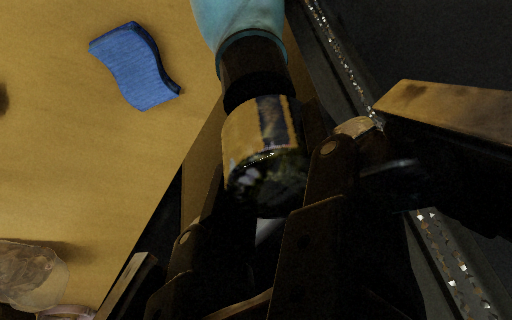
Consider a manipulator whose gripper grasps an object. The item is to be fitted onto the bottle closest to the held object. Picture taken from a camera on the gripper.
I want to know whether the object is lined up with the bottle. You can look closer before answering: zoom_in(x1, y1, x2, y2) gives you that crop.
zoom_in(150, 10, 380, 240)
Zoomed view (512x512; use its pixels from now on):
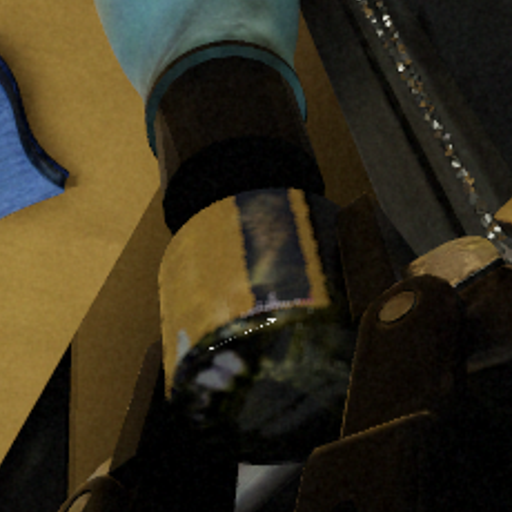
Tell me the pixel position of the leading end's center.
(264, 274)
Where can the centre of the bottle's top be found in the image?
(244, 205)
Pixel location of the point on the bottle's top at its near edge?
(229, 137)
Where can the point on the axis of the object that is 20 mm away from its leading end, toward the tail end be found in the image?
(281, 355)
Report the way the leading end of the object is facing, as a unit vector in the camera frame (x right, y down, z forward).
[-0.12, -0.73, 0.67]
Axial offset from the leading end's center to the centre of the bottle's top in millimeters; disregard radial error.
20.9 mm
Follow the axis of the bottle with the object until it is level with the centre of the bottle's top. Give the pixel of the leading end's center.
(247, 201)
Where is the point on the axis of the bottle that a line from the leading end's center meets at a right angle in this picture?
(261, 278)
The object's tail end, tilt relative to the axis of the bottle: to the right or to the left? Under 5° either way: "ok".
ok
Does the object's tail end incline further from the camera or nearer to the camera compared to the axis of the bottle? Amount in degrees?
3.9° nearer
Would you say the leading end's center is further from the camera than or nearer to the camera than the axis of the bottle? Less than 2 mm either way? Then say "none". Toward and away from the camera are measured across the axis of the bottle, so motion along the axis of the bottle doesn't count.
none
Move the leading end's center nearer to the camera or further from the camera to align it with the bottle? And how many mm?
0.7 mm further
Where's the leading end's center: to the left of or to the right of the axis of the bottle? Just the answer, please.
Right
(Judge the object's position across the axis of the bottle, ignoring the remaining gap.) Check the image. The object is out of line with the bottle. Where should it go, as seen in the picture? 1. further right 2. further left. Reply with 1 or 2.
2
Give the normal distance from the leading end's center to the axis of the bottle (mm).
1.0
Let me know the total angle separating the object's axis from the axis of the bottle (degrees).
4.0
